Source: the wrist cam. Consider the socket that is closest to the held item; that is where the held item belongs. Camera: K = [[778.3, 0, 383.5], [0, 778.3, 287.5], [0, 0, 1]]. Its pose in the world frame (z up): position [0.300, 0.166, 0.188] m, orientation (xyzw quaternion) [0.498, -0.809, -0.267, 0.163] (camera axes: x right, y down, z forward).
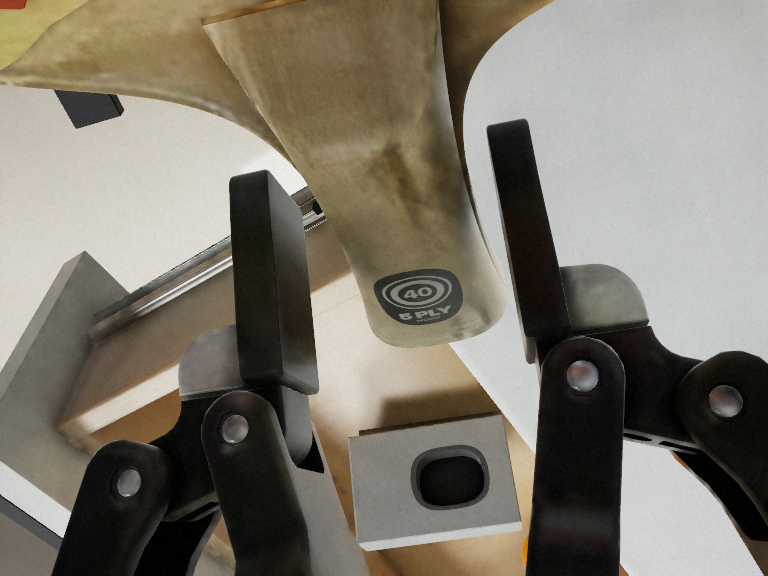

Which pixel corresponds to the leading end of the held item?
x=435, y=296
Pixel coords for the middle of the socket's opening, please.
x=449, y=477
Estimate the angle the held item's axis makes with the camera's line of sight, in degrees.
24
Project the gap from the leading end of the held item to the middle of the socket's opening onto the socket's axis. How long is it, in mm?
Hard to tell when looking along the axis: roughly 279 to 327 mm. A look from the side would settle it.
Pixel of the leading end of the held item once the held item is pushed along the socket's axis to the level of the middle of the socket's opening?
x=491, y=503
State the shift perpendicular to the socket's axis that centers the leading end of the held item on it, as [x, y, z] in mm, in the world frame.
[14.0, 18.5, -15.8]
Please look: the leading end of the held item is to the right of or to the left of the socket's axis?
right
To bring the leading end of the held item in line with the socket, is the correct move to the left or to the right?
left
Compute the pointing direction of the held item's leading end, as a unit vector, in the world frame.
[-0.84, 0.23, -0.49]
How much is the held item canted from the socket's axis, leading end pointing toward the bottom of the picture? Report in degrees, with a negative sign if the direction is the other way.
-1
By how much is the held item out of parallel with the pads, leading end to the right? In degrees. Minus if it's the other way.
-2
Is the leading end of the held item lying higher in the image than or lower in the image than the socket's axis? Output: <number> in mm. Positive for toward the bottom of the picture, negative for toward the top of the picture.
16
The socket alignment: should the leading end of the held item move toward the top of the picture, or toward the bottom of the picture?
up
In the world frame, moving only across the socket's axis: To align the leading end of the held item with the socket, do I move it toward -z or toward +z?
-z
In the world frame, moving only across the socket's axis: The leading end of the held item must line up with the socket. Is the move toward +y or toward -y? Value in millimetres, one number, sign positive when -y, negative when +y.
-19
